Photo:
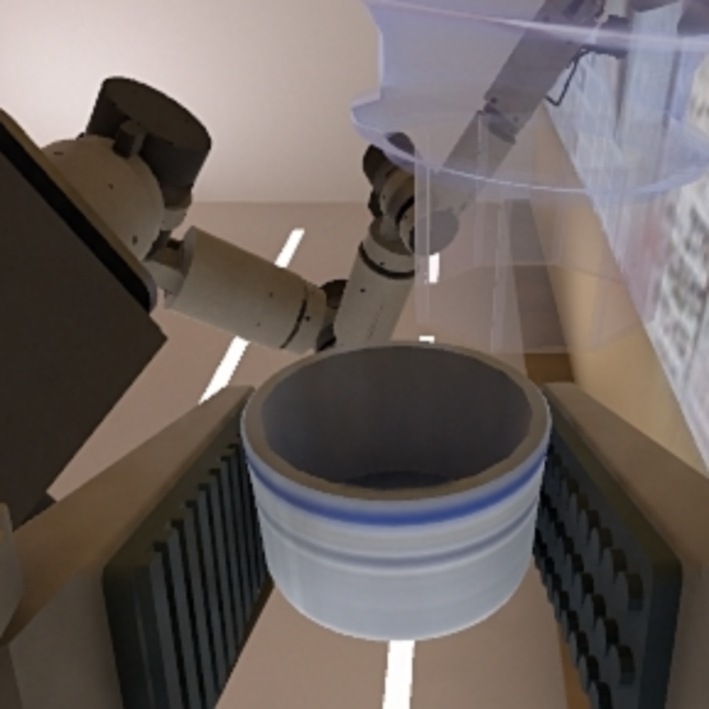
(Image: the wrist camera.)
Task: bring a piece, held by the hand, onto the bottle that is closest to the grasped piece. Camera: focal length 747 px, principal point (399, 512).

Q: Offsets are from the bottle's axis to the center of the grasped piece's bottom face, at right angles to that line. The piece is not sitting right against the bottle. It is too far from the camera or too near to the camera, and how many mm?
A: Too near to the camera, by 13.2 mm.
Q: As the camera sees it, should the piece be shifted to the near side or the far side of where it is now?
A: the far side
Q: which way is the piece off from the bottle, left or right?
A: left
